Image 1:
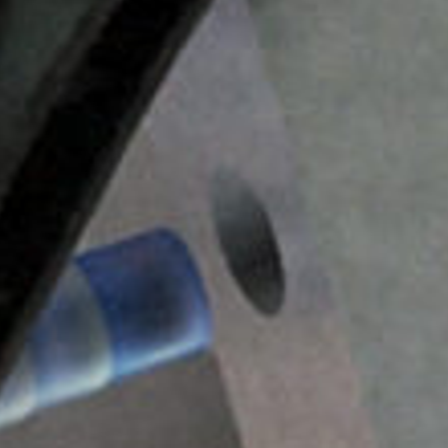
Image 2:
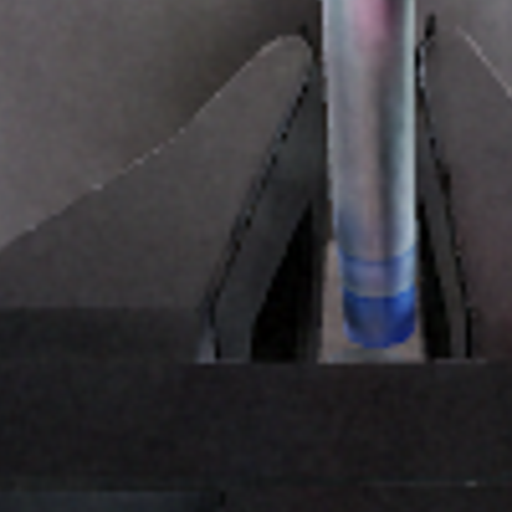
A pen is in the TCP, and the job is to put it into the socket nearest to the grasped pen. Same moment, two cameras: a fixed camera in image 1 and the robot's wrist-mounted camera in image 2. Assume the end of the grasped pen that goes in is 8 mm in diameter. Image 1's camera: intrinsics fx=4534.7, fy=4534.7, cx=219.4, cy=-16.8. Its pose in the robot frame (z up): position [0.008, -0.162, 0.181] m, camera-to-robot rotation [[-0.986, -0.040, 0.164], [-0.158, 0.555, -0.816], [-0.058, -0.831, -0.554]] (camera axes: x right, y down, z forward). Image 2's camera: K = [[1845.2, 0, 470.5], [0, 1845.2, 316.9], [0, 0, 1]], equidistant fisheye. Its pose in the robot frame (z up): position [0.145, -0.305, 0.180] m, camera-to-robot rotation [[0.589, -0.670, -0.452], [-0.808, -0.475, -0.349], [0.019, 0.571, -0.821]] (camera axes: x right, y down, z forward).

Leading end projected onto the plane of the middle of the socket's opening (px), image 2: (380, 353)
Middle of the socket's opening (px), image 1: (246, 239)
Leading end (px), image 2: (379, 329)

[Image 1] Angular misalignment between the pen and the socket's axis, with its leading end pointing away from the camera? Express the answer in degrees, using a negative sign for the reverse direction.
1
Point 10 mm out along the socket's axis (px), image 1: (88, 296)
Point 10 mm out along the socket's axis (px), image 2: (361, 292)
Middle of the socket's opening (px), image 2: (364, 372)
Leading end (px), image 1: (189, 287)

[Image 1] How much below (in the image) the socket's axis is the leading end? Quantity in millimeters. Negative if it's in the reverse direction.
1.5
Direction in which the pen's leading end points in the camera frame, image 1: [0.89, -0.27, 0.37]

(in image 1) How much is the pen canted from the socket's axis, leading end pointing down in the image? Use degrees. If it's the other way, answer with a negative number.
2

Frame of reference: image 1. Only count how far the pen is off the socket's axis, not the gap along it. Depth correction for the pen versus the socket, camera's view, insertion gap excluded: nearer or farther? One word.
nearer

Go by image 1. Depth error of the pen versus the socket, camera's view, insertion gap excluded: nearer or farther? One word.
farther
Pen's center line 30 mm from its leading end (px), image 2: (370, 77)
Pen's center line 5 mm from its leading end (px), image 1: (111, 313)
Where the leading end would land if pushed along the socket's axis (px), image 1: (237, 270)

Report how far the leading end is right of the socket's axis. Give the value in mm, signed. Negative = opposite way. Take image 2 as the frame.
1.7
